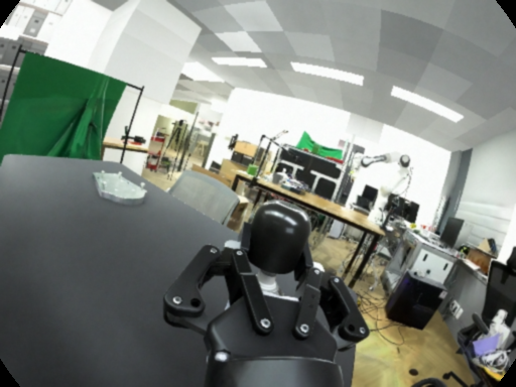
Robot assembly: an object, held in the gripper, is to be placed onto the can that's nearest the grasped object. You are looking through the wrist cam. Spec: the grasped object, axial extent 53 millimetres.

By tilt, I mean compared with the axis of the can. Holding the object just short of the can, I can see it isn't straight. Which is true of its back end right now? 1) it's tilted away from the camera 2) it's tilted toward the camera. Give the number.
2
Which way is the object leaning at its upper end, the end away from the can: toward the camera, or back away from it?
Toward the camera
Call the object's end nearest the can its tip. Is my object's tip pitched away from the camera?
Yes.
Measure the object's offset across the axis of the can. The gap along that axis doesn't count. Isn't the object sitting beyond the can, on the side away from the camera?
Yes
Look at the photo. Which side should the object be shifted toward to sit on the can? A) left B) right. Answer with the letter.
B
